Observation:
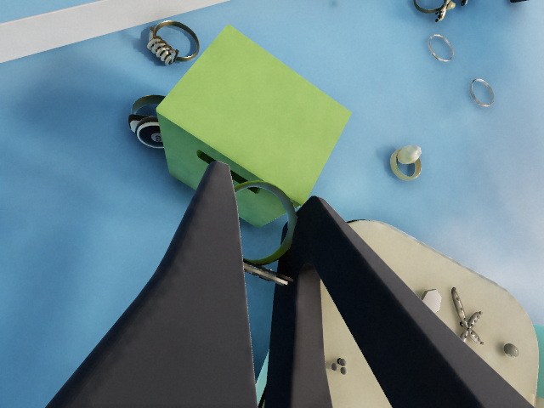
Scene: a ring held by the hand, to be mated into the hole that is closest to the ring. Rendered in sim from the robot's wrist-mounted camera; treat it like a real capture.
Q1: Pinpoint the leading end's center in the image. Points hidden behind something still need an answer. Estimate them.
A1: [272, 185]
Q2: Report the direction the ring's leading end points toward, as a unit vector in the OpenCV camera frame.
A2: [0.37, -0.91, 0.22]
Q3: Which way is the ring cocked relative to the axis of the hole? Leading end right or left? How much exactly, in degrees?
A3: Left, 8 degrees
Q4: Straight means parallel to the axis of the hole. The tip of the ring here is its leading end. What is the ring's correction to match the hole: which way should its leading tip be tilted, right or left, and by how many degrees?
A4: Right, 8 degrees
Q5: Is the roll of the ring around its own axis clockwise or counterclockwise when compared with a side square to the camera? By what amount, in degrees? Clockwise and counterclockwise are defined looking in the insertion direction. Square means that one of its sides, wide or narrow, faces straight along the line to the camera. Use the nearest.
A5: Clockwise, 17 degrees
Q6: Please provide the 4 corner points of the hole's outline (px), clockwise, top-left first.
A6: [196, 148], [262, 189], [257, 194], [196, 156]
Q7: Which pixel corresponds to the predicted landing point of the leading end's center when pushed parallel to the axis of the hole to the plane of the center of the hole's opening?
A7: [275, 180]
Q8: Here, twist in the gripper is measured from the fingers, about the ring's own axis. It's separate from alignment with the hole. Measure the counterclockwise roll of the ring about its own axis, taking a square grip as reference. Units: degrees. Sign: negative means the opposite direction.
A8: 3
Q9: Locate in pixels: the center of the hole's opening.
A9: [228, 172]
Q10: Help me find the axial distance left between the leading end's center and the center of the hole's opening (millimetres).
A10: 1.3 mm
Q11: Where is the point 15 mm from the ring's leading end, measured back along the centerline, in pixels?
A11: [248, 243]
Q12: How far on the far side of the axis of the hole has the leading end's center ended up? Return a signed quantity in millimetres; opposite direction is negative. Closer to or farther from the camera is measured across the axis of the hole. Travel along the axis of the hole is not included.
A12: -13.0
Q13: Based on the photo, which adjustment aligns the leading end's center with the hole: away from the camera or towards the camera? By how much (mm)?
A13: Away, 13.0 mm
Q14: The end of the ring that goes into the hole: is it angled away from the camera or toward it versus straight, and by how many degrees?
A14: Toward the camera, 5°
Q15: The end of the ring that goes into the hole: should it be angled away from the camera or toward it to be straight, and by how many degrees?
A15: Away from the camera, 5°
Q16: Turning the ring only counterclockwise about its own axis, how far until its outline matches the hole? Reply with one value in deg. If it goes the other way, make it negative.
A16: 8
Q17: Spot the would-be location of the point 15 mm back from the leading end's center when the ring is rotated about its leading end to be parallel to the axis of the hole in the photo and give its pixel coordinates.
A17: [241, 238]
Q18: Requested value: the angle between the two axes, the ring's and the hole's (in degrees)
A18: 10 degrees
